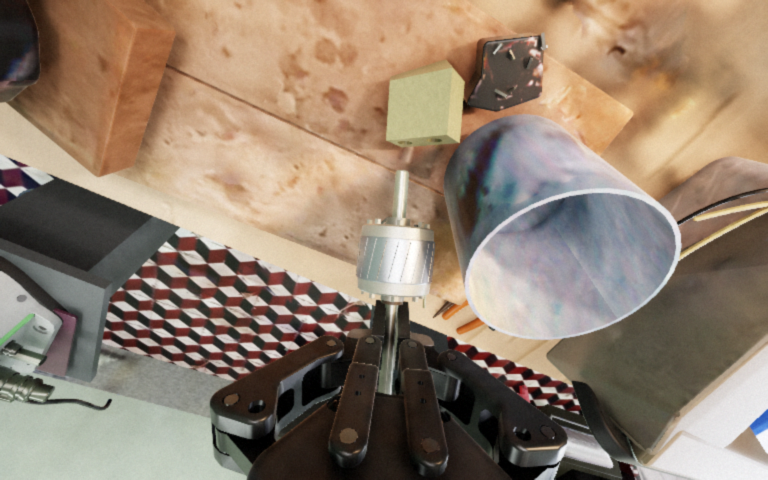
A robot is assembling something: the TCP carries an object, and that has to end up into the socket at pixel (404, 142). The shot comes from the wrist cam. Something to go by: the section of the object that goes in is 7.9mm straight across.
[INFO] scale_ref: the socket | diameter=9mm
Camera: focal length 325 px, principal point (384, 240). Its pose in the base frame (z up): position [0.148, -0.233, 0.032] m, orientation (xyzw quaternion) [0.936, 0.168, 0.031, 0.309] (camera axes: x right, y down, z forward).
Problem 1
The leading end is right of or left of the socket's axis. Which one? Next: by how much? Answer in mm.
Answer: 0.3 mm left
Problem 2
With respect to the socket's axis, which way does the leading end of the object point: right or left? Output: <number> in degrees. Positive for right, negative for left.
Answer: +0.7
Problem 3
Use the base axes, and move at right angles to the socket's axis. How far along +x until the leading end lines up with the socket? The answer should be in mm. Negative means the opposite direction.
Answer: +1.6
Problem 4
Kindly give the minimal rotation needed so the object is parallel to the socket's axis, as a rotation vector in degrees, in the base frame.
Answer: [4, 2, 1]
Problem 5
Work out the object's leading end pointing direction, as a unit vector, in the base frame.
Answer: [-0.22, 0.77, -0.60]
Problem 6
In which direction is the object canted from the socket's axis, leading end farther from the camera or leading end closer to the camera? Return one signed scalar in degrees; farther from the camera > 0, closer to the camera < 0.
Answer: +4.1
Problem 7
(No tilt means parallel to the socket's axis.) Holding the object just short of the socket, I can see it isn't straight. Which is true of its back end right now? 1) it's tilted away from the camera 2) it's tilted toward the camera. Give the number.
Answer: 2
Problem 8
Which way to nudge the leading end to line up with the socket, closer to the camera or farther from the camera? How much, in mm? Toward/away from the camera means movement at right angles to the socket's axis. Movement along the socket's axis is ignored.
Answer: Can't tell exactly from this view: probably between 3.0 mm closer and 9.0 mm farther. A closer look or another angle would help.
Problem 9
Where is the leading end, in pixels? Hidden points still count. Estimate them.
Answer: (402, 171)
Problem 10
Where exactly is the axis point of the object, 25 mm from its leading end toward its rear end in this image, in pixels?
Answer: (399, 213)
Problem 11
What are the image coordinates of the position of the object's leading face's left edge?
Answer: (395, 170)
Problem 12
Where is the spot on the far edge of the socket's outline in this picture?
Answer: (404, 144)
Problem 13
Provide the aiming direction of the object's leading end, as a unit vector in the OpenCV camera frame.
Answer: [0.08, -1.00, 0.01]
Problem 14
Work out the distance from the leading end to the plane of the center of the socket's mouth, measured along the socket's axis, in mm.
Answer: 18.3
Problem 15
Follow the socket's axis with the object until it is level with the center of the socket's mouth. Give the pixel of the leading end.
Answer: (404, 140)
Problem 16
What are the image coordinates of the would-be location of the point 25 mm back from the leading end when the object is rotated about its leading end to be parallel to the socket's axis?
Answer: (399, 213)
